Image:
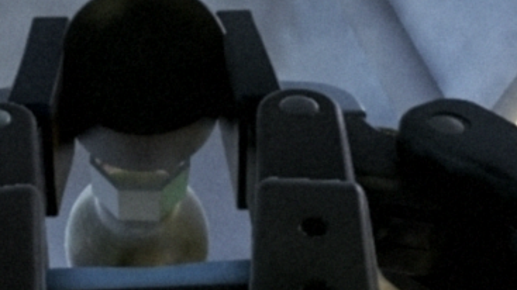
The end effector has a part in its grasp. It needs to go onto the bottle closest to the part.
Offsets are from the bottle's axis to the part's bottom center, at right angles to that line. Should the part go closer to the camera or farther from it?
Farther

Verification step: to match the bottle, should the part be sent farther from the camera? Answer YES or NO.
YES

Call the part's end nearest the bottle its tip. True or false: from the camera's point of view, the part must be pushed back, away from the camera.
True

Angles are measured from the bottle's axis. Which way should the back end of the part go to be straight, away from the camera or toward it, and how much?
Away from the camera, 7 degrees.

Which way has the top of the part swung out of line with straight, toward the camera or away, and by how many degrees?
Toward the camera, 7°
